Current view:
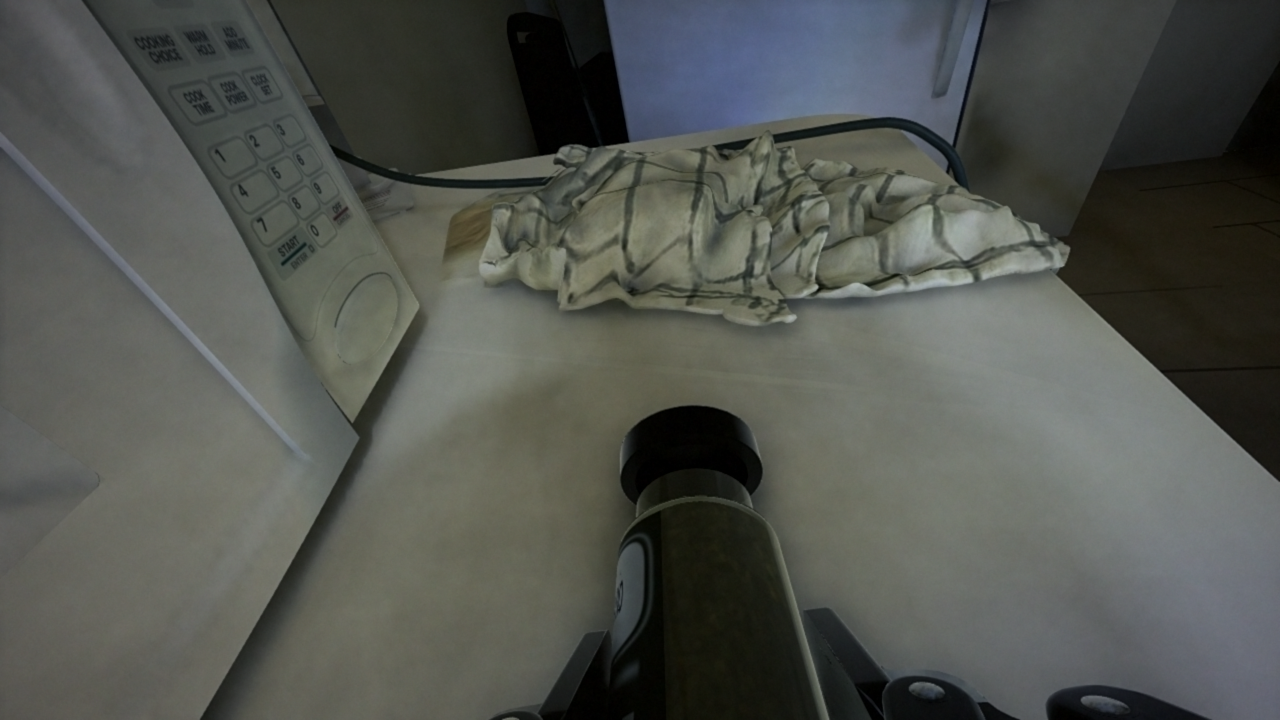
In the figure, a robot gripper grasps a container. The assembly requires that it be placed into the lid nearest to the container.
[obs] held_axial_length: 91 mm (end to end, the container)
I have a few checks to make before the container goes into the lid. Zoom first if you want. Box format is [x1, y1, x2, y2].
[540, 310, 950, 720]
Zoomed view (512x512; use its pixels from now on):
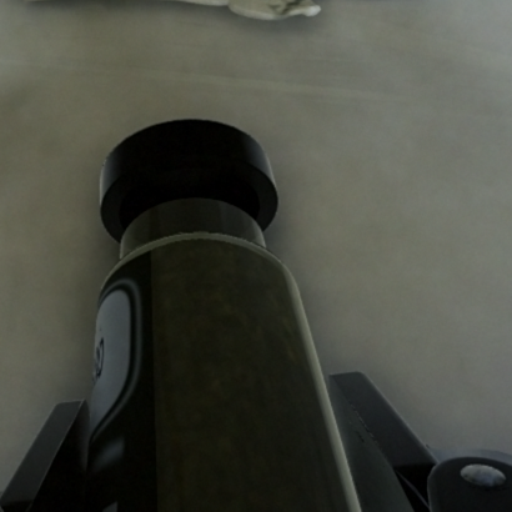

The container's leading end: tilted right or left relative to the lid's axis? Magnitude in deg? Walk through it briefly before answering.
Leading end at (191, 249)
30 mm back along its center line: (204, 372)
If it were straight, that would be at (207, 383)
The difference has a component of 1.8 px left
At about 5.05 px/mm, that's 1.8 / 5.05 = 0.4 mm
Its rear end leans asin(0.4 / 30) = 1° that way, so its leading end points right
So: Right, 1 degree

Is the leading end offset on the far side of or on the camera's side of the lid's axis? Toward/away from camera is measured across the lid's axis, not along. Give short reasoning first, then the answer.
Leading end at (191, 249), lid at (188, 213)
Gap along the axis ≈ 8.3 mm
Pushed straight in, it lands at (188, 220)
Its miss has a component of 7.2 px away from the camera
Scale that way ≈ 2.33 px/mm
Offset = 7.2 / 2.33 = 3.1 mm
So: Far side

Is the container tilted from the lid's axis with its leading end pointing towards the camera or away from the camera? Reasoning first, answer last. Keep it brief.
Leading end at (191, 249)
30 mm back along its center line: (204, 372)
If it were straight, that would be at (207, 383)
The difference has a component of 9.4 px towards the camera
At about 2.03 px/mm, that's 9.4 / 2.03 = 4.6 mm
Its rear end leans asin(4.6 / 30) = 9° that way, so its leading end points away from the camera
So: Away

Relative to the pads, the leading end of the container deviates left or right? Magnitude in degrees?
Right, 1 degree

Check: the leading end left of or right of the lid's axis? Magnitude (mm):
Left, 0.3 mm

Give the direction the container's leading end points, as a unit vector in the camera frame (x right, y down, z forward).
[0.02, -0.52, 0.85]

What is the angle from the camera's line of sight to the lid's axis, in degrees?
55 degrees

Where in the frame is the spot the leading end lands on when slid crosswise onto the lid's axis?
(192, 242)
